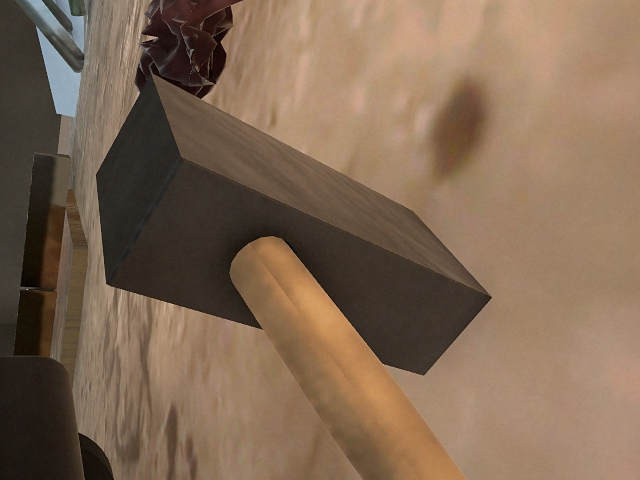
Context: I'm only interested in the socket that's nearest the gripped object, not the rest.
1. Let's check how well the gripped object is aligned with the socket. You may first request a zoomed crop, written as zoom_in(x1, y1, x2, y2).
zoom_in(160, 150, 460, 450)
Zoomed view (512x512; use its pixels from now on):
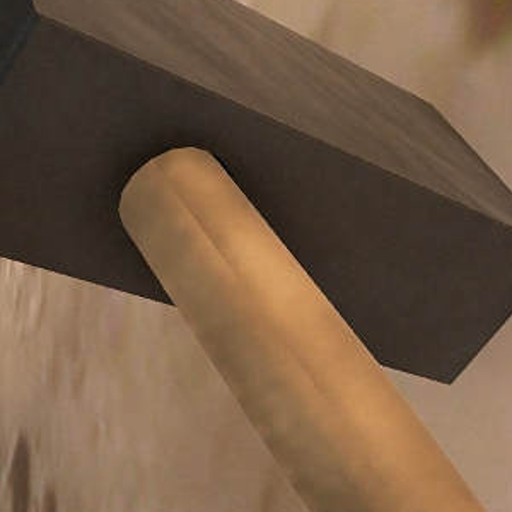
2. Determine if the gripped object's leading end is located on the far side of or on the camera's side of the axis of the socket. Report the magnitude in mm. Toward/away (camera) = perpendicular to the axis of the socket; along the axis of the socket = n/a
3.2 mm to the camera's side
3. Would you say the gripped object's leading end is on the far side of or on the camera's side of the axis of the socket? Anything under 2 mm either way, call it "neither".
Camera's side
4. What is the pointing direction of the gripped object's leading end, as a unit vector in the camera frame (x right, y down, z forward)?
[-0.51, -0.59, 0.63]
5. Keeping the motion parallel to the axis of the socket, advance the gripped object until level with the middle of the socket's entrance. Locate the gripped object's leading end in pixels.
[164, 178]
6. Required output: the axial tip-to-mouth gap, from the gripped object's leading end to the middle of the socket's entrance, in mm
2.4
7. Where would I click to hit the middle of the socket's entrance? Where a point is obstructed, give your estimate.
[180, 199]
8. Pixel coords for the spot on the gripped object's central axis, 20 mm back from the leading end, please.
[277, 341]
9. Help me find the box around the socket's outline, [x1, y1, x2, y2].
[121, 150, 235, 246]
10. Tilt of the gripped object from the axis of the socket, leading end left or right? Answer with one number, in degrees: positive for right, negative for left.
-8
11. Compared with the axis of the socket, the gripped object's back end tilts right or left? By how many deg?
8° right
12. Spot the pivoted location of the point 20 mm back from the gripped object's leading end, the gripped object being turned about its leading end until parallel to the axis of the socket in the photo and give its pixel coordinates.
[236, 338]
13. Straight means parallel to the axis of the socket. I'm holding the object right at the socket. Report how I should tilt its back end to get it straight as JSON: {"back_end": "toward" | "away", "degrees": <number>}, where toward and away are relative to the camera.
{"back_end": "toward", "degrees": 9}
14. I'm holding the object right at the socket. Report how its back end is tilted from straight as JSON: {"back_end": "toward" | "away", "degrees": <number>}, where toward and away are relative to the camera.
{"back_end": "away", "degrees": 9}
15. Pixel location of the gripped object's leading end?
[170, 193]
